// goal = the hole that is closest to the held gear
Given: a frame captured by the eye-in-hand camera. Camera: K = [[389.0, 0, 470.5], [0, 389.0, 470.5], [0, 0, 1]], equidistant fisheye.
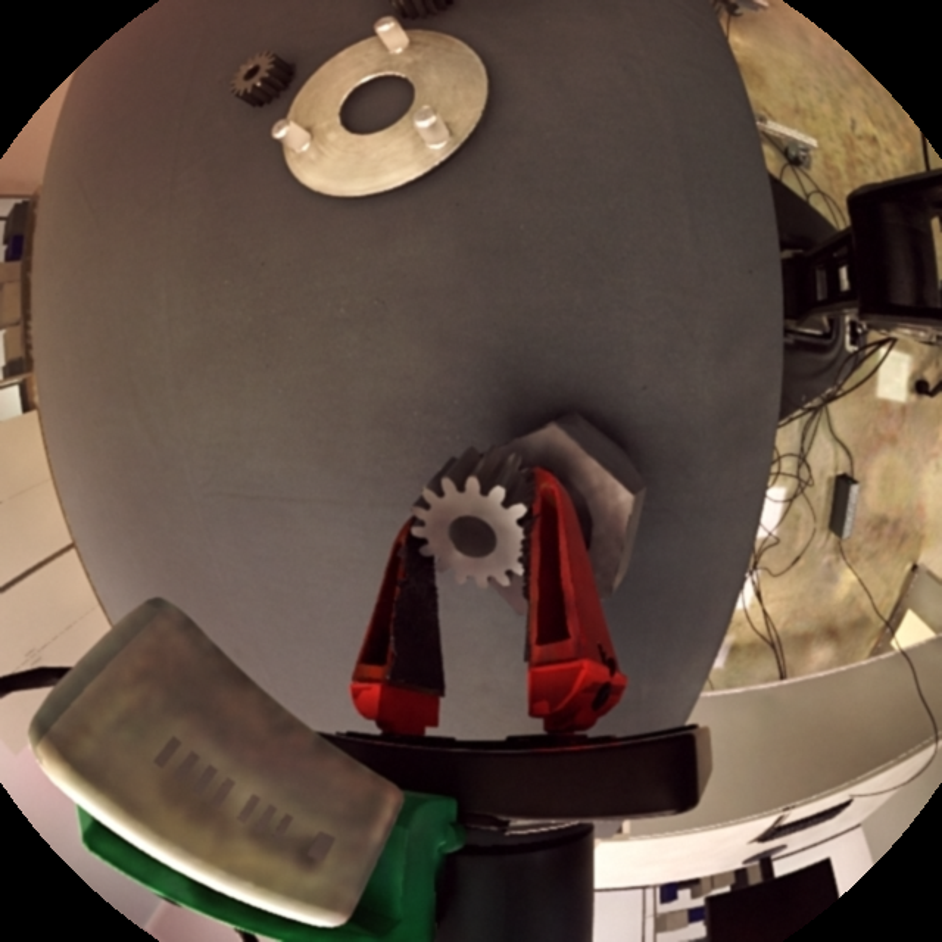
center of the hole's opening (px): (536, 525)
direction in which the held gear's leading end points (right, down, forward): [0.30, -0.41, 0.86]
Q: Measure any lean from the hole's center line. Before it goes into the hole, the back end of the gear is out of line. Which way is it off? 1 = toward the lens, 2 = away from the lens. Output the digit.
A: 1
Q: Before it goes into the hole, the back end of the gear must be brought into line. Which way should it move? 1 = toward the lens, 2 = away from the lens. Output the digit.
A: 2
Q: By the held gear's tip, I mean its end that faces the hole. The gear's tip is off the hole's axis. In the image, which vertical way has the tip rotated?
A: Up
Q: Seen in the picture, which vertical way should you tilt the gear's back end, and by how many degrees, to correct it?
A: Up, 24°
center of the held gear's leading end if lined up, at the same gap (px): (523, 531)
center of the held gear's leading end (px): (492, 498)
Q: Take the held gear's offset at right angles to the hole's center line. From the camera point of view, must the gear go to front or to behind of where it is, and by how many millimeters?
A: To front, 8.0 mm
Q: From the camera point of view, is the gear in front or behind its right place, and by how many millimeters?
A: Behind, 8.0 mm
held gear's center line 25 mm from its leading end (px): (472, 536)
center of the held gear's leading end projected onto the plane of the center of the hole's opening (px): (507, 495)
